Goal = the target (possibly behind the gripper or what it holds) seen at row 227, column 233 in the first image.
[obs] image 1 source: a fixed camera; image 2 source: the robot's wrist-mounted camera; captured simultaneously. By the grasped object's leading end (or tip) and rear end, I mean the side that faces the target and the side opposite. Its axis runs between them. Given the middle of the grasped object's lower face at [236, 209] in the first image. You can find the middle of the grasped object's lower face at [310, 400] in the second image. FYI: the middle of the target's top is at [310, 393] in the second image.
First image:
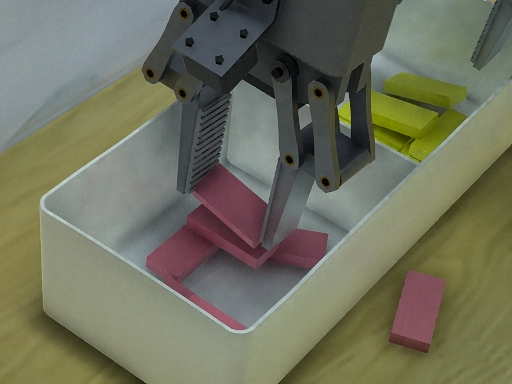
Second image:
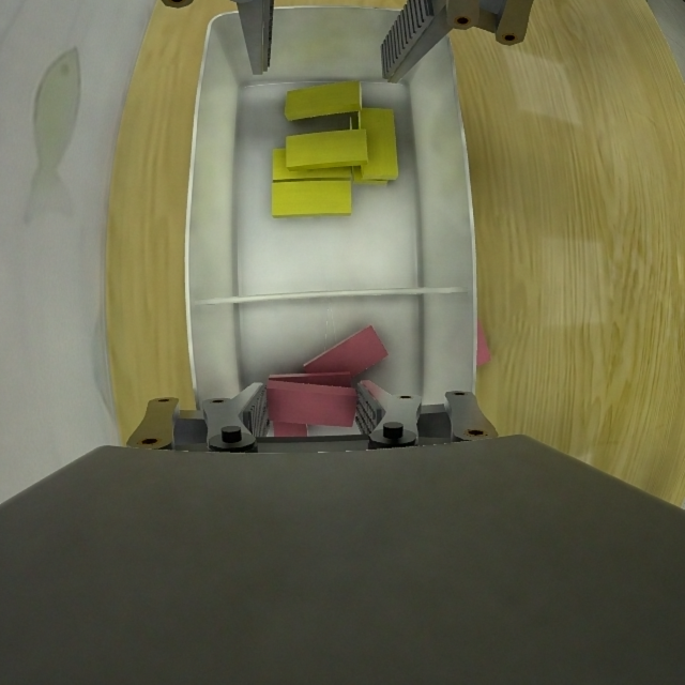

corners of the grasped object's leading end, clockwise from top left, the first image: [191, 194], [220, 170], [282, 223], [253, 249]
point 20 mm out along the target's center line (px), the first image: [237, 198]
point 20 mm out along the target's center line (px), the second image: [309, 404]
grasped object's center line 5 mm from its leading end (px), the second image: [311, 406]
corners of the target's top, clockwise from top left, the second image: [268, 377], [351, 373], [352, 409], [270, 412]
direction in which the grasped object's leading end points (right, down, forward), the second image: [-0.09, -0.43, 0.90]
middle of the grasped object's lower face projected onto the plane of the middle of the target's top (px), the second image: [311, 393]
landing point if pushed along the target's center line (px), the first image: [234, 227]
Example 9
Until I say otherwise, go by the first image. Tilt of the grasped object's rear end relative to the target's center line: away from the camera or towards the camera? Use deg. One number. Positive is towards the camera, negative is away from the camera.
16
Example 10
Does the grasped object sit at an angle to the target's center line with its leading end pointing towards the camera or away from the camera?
away
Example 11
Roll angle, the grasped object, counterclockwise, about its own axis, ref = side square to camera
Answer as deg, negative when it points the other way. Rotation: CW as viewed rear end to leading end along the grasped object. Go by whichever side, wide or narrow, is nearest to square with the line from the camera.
35
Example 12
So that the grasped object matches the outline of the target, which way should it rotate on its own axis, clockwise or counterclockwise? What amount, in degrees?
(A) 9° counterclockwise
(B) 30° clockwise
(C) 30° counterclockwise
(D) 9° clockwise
A
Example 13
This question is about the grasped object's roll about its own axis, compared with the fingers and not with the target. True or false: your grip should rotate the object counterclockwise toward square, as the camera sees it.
True
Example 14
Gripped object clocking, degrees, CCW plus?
-8°
